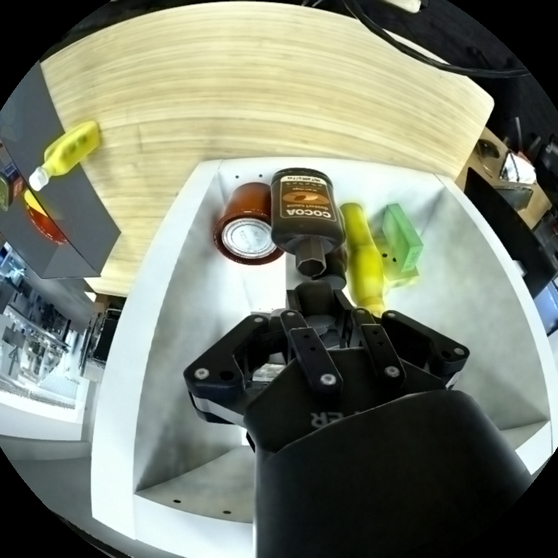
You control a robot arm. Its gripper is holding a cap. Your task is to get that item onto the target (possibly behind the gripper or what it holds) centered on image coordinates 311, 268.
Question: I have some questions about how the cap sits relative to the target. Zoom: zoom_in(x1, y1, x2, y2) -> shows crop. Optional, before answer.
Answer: zoom_in(260, 250, 360, 350)
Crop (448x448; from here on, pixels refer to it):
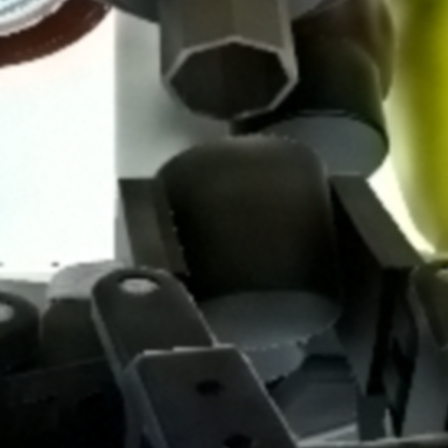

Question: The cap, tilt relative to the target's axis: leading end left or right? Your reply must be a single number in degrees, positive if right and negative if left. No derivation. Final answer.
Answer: -1

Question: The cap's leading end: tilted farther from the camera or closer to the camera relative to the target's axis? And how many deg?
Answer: 4 deg closer

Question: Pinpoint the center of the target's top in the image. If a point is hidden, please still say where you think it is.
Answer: (229, 81)

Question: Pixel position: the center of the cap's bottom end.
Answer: (238, 179)

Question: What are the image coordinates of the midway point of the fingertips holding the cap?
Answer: (236, 229)

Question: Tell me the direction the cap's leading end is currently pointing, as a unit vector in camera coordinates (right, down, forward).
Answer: [-0.02, -0.85, 0.52]

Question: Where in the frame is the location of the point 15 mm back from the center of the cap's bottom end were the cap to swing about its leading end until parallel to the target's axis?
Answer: (244, 256)

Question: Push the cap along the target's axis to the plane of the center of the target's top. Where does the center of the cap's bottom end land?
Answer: (230, 81)
